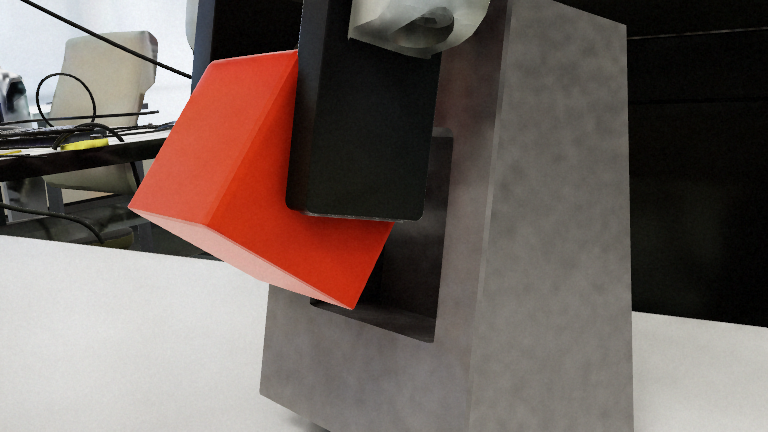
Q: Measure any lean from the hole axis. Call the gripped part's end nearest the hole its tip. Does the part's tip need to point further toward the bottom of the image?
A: No
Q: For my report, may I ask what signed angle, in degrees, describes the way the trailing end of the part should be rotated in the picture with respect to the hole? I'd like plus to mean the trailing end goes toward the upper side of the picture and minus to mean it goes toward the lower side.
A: -25°
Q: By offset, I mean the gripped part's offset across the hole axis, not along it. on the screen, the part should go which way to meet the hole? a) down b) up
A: a
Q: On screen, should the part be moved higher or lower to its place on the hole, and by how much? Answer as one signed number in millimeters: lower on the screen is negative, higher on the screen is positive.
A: -0.7 mm
